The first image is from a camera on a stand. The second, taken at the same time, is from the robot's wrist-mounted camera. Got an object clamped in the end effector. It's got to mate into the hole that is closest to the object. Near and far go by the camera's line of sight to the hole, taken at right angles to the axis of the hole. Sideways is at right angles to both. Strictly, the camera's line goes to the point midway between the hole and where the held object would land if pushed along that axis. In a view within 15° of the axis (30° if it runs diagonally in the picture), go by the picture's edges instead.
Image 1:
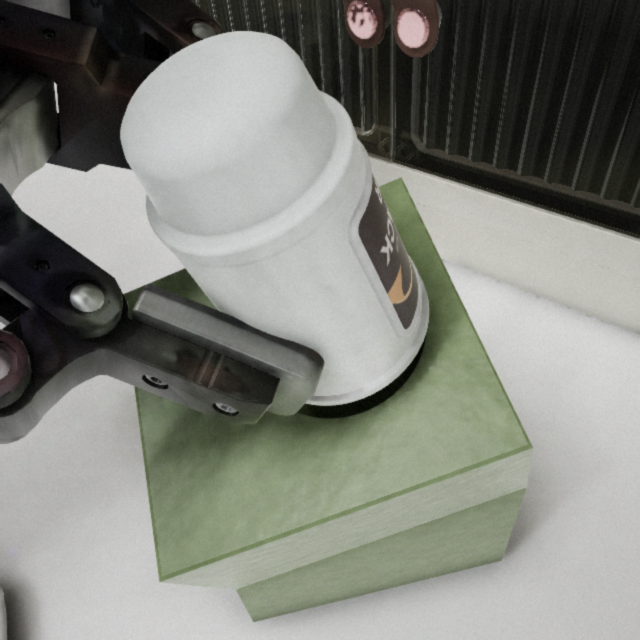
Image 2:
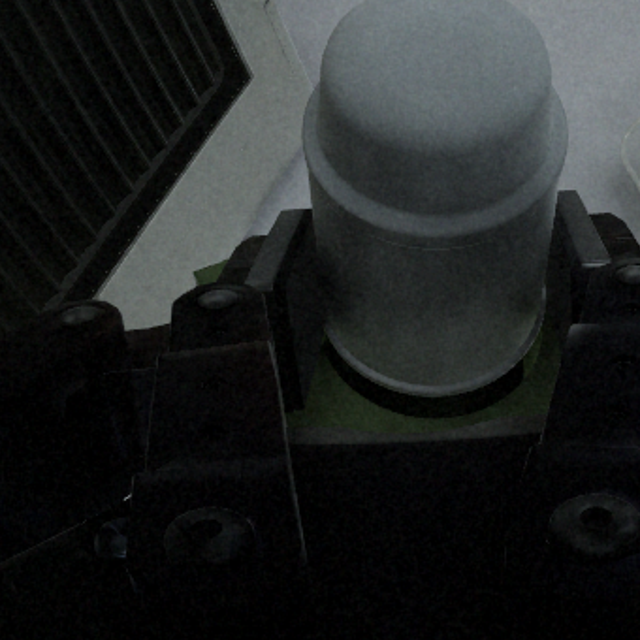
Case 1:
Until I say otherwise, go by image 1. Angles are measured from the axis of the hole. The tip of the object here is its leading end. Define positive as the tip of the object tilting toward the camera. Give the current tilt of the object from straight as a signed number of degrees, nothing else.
6
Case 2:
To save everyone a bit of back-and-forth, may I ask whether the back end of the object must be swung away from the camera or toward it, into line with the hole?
Toward
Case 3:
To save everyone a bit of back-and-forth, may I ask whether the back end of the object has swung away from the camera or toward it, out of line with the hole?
Away
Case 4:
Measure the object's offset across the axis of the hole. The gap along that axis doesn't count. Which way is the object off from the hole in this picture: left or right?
right
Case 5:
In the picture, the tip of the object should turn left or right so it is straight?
left
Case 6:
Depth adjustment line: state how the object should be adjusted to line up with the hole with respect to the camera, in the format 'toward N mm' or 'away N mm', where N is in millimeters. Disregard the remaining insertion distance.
away 1 mm
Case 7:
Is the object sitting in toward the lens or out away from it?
in
